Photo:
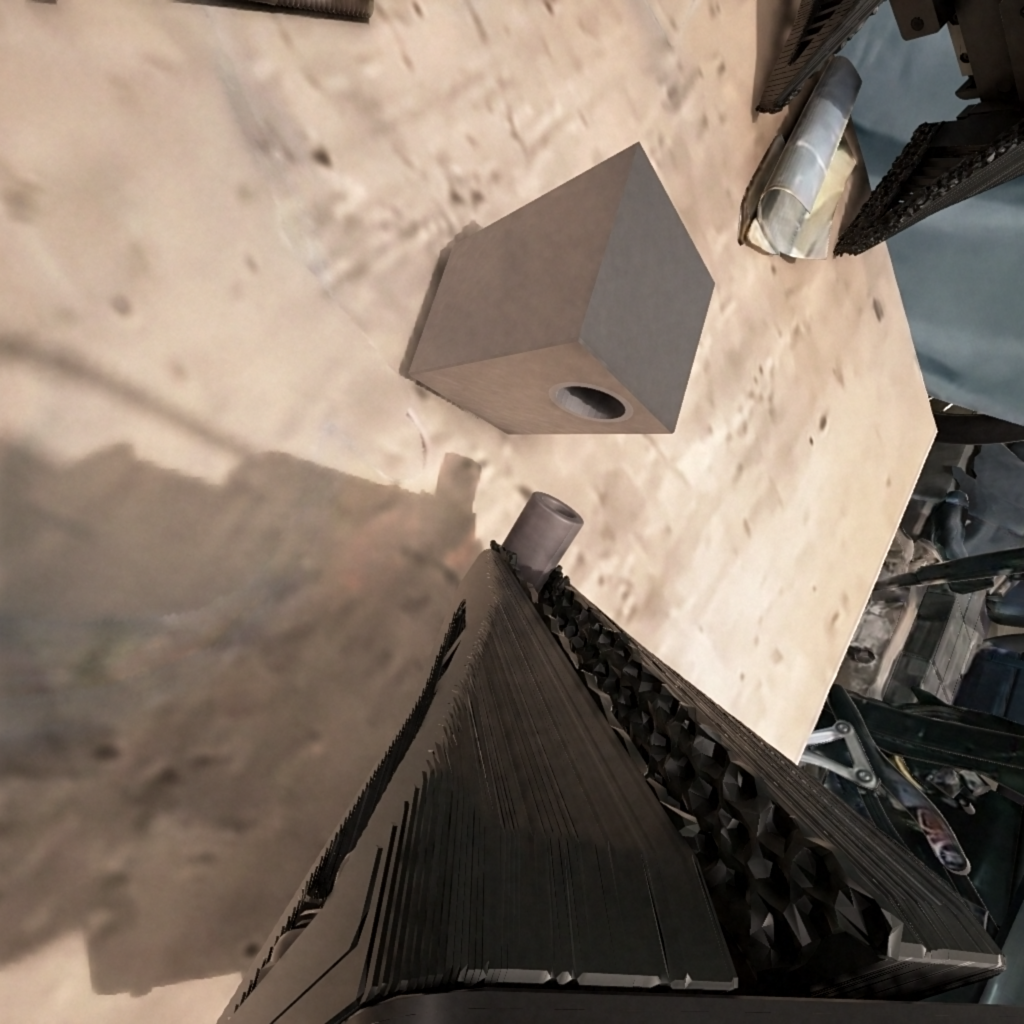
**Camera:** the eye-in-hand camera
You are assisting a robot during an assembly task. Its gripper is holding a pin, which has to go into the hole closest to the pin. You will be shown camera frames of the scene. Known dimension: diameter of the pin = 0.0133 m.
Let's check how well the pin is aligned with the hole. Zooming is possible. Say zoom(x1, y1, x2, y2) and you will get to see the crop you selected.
zoom(440, 310, 720, 590)
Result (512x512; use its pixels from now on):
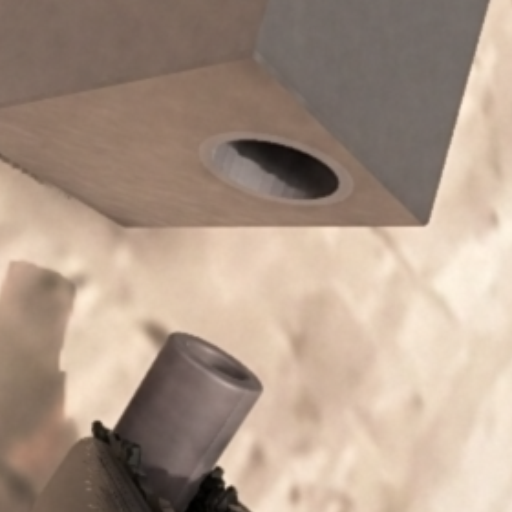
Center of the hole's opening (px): (274,171)
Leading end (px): (218,359)
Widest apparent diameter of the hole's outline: 131 px
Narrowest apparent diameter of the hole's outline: 52 px
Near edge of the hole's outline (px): (282,144)
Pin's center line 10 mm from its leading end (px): (176,425)
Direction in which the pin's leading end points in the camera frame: [0.48, -0.82, -0.30]
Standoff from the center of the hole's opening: 24.7 mm
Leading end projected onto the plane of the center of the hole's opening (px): (274,172)
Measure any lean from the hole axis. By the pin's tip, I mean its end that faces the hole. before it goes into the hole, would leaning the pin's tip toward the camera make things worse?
yes
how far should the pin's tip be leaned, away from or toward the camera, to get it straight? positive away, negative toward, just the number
+23°
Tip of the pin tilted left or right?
Right
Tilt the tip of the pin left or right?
Left
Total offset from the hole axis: 0.5 mm
